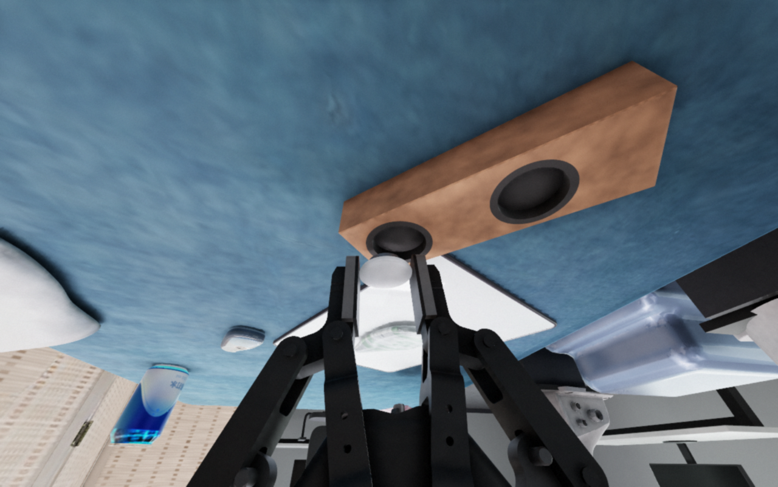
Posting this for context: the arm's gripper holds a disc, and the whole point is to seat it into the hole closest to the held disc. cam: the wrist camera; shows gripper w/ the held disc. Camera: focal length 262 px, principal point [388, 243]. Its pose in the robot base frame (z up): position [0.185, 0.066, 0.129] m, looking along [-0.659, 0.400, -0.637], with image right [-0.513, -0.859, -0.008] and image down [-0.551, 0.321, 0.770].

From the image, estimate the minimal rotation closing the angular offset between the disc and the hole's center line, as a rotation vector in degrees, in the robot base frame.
[-3, 3, 0]

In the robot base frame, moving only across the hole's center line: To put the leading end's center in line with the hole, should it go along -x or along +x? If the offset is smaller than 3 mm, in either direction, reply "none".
-x

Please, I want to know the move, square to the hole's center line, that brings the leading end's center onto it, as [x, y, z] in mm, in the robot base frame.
[-4.5, -7.0, 0.0]

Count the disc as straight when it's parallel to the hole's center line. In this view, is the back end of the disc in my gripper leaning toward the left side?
No

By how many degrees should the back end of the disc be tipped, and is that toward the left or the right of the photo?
4°, toward the left.
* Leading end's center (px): [385, 262]
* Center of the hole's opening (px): [399, 244]
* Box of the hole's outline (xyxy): [372, 226, 426, 260]
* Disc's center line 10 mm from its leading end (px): [385, 277]
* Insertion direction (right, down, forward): [0.01, -0.77, 0.64]
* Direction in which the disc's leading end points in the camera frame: [-0.06, -0.78, 0.62]
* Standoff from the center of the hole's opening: 13.8 mm
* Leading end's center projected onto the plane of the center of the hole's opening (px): [385, 244]
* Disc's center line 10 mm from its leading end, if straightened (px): [384, 277]
